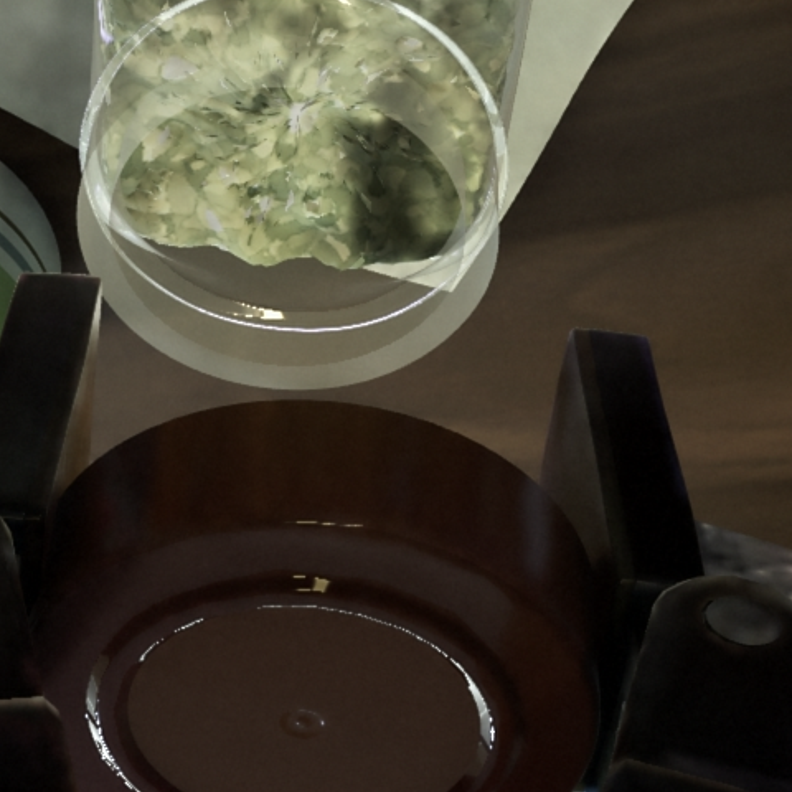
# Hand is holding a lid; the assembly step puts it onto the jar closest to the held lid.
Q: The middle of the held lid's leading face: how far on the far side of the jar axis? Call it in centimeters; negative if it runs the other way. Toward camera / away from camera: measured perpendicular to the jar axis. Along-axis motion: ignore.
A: 1.06
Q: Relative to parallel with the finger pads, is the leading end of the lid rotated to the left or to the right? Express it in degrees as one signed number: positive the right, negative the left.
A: 1
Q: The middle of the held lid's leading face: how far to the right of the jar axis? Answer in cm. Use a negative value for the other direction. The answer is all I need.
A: 0.47
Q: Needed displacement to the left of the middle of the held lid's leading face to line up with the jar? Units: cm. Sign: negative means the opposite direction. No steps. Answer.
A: 0.47
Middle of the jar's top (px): (285, 234)
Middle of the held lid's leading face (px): (310, 600)
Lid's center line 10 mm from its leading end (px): (304, 698)
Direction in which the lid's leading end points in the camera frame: [0.11, -0.65, 0.75]
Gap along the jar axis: 3.36 cm
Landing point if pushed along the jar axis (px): (330, 328)
